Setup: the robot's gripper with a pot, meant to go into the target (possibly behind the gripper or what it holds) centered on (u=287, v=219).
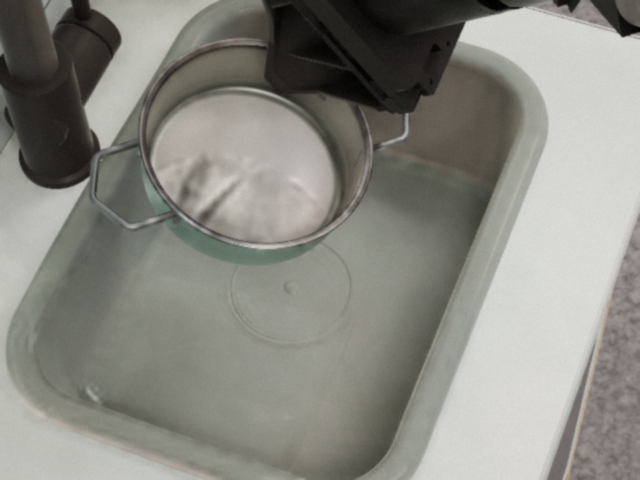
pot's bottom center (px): (244, 174)
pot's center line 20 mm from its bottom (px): (253, 152)
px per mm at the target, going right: 2.3
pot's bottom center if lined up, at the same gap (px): (284, 190)
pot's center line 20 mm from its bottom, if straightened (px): (241, 147)
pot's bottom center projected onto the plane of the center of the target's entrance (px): (248, 204)

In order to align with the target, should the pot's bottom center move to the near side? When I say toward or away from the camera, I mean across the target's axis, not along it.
yes

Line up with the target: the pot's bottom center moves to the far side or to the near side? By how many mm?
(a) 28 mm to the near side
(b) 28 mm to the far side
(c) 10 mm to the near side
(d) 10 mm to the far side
c

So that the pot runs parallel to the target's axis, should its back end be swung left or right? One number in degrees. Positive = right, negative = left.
-13.6

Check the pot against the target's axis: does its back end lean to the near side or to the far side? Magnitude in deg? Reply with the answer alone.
near side, 8.2°
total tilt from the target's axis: 15.8°
